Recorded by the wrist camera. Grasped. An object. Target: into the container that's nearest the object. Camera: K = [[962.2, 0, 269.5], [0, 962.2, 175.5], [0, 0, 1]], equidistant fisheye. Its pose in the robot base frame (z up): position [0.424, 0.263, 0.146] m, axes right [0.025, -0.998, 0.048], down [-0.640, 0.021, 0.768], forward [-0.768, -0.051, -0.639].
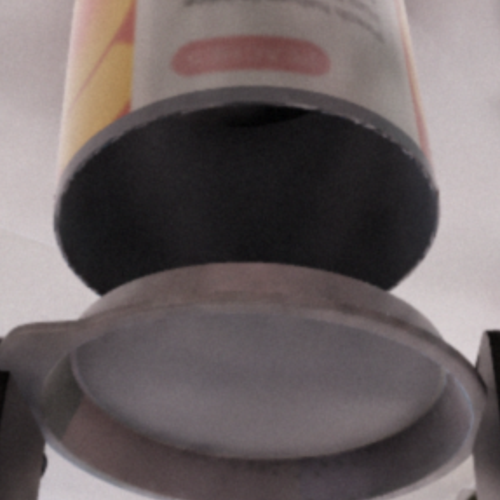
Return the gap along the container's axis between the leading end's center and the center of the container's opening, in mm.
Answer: 25.2 mm
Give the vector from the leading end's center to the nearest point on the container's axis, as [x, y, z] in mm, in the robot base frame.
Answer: [-0.2, 0.5, 0.0]
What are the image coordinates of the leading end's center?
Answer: (257, 374)
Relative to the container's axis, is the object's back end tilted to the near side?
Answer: Yes
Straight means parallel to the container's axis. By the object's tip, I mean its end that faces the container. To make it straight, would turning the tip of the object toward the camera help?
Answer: Yes
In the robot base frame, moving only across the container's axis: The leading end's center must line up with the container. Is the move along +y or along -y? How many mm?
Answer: +y, 0.5 mm
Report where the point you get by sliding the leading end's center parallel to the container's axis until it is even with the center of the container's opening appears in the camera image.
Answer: (251, 235)
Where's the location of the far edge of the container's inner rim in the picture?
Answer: (252, 332)
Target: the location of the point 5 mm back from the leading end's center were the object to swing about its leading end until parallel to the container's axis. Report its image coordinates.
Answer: (259, 405)
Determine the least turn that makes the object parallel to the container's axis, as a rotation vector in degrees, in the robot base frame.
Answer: [5, -2, 0]
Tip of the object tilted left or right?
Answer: Right
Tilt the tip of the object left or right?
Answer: Left
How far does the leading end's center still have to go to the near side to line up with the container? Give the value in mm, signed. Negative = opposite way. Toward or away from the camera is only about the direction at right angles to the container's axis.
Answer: -0.1
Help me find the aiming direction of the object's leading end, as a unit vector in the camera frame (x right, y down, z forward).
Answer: [0.04, -0.75, 0.66]
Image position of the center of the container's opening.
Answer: (247, 236)
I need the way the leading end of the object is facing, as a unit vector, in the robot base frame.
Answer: [-0.03, -0.08, -1.00]
